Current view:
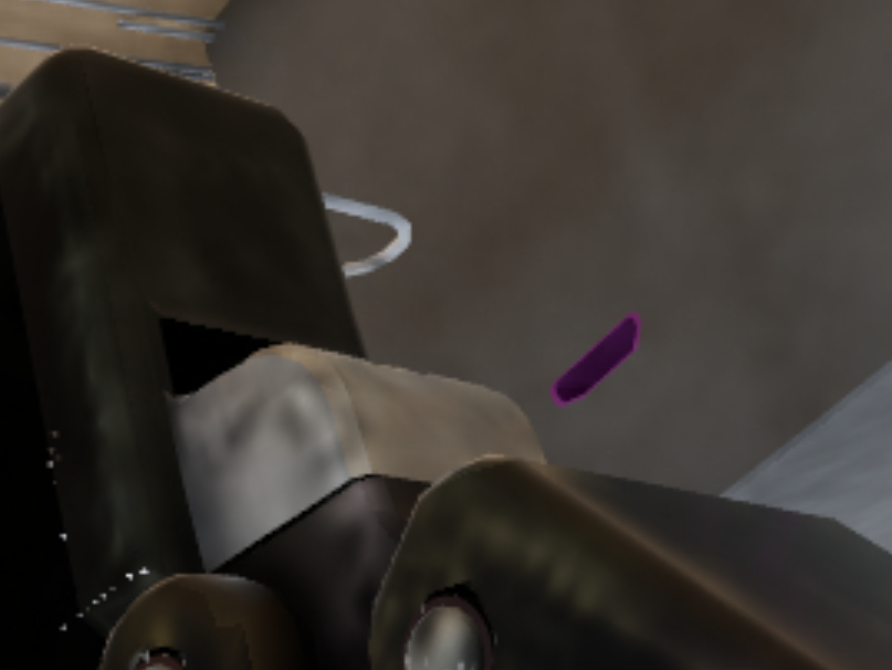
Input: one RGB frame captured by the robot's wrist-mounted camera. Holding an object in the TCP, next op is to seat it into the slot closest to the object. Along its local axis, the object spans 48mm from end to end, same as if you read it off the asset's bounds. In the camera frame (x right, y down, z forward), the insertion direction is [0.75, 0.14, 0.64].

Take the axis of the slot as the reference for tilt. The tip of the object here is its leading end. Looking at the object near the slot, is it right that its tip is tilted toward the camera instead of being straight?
No

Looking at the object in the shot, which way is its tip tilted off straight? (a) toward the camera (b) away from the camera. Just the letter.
b

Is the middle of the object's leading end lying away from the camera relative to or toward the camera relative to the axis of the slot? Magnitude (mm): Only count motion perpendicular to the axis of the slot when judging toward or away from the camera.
toward, 5.7 mm

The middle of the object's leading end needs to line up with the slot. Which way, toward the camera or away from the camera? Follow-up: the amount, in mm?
away, 5.7 mm

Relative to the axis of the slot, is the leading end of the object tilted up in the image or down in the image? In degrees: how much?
down, 7°

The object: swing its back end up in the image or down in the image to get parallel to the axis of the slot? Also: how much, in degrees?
down, 7°

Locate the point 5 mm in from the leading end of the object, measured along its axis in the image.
[348, 243]

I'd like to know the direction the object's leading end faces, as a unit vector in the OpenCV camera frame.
[0.66, 0.26, 0.71]

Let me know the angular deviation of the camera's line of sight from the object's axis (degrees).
46°

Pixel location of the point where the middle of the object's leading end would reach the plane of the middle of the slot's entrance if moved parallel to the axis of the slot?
[648, 281]
